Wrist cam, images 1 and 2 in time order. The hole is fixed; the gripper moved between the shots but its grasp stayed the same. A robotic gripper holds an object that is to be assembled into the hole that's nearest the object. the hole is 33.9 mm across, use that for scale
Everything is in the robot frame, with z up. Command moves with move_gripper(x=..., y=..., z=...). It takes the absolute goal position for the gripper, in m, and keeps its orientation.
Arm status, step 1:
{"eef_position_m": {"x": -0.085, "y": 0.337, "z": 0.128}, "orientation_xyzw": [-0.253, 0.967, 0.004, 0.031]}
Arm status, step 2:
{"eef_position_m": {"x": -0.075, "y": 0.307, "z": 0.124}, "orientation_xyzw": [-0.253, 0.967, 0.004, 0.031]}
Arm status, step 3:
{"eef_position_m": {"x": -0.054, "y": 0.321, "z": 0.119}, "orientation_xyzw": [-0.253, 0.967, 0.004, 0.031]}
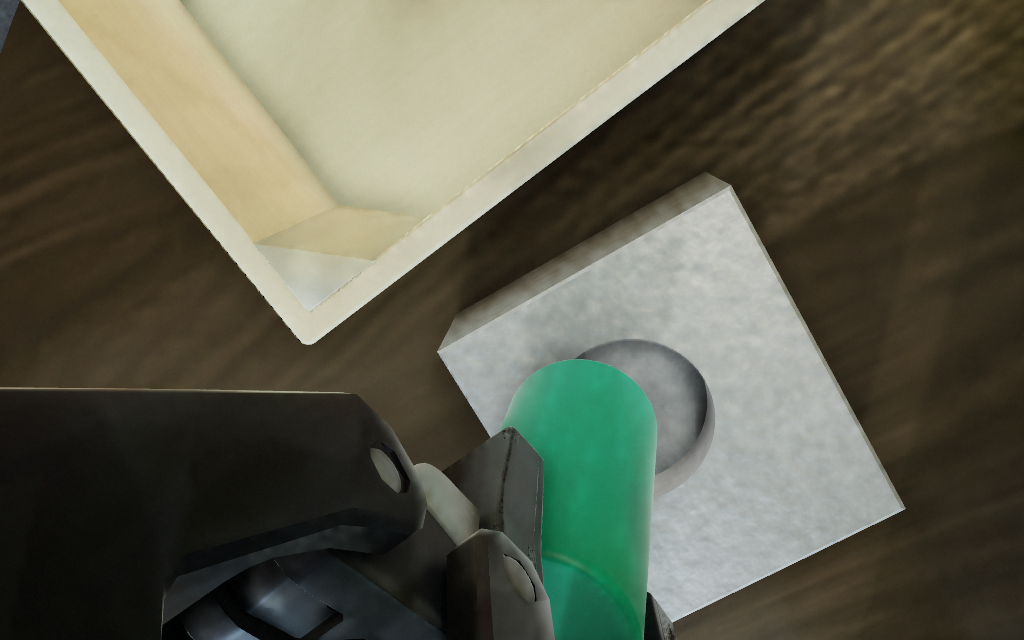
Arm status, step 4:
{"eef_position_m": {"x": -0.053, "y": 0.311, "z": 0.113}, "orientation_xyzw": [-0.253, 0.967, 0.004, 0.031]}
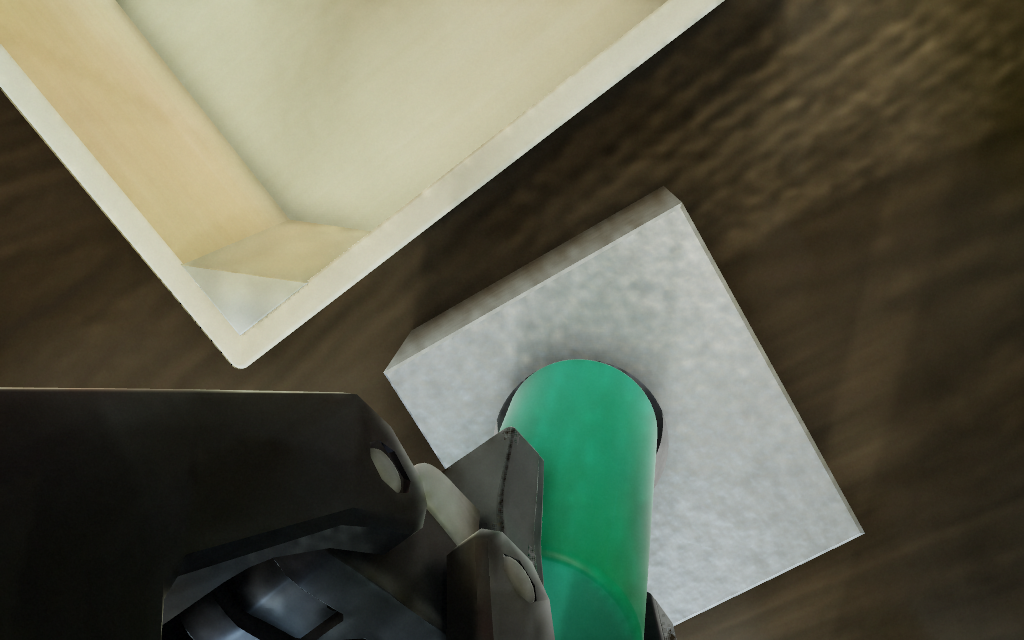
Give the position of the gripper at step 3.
{"x": -0.054, "y": 0.321, "z": 0.119}
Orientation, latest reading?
[-0.253, 0.967, 0.004, 0.031]
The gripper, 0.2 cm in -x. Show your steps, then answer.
Now at {"x": -0.053, "y": 0.311, "z": 0.113}
Move by {"x": -0.002, "y": 0.000, "z": 0.000}
x: -0.053 - 0.002 = -0.055
y: 0.311 + 0.000 = 0.311
z: 0.113 + 0.000 = 0.113
Answer: move_gripper(x=-0.055, y=0.311, z=0.113)
